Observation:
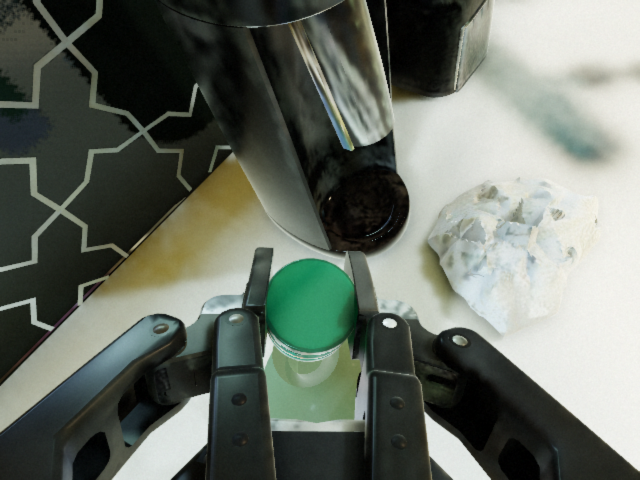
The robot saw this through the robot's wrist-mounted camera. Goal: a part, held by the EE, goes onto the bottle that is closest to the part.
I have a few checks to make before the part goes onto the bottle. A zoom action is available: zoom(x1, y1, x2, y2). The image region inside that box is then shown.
zoom(210, 220, 440, 450)
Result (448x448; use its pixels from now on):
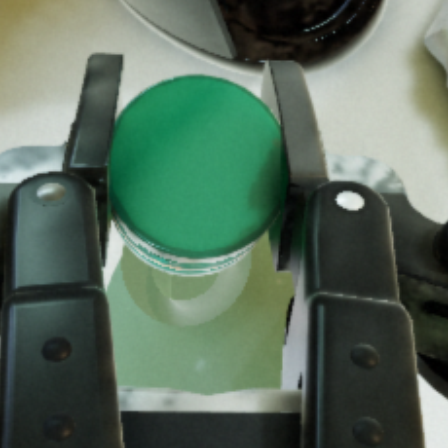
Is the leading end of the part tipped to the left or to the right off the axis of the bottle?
Left
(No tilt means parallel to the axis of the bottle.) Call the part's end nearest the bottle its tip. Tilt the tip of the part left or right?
Right
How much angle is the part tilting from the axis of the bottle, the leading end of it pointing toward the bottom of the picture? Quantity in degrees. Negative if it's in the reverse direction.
-4
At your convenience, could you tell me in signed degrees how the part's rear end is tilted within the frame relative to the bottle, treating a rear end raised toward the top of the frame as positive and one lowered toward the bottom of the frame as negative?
-4°
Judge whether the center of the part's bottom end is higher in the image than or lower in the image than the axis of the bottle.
Higher
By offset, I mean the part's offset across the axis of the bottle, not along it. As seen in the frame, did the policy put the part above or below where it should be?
Above
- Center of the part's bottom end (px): (190, 192)
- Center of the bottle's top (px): (185, 256)
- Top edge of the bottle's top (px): (186, 190)
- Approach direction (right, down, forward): [0.18, 0.46, 0.87]
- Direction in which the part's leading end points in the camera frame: [-0.08, 0.40, 0.91]
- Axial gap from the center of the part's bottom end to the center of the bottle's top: 4.4 mm
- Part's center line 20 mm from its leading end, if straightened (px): (166, 158)
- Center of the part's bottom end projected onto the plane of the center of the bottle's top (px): (195, 199)
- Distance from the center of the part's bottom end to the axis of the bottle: 11.1 mm
